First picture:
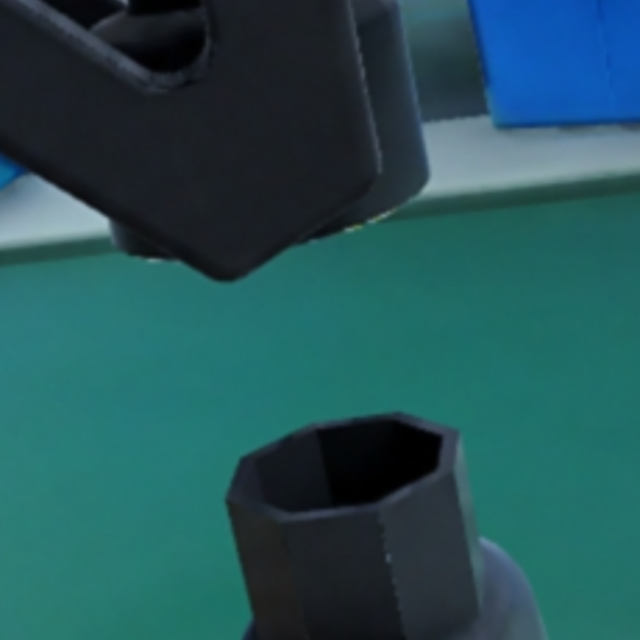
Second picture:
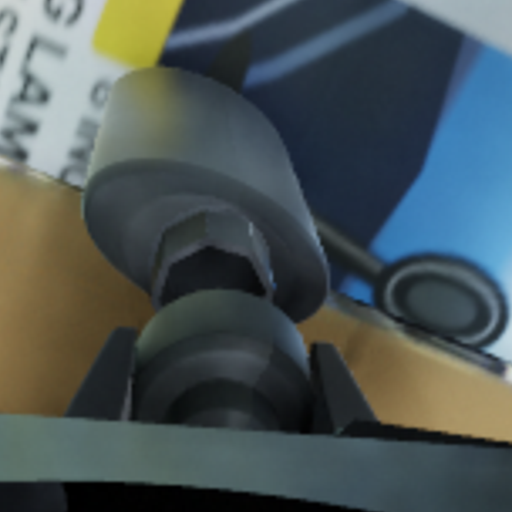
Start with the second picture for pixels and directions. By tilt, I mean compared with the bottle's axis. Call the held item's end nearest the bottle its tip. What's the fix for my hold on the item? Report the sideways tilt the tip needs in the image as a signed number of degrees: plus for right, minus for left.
-1.8°

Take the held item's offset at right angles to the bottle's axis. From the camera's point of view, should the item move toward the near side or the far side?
Toward the near side.

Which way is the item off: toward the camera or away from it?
Away from the camera, 1.5 mm.
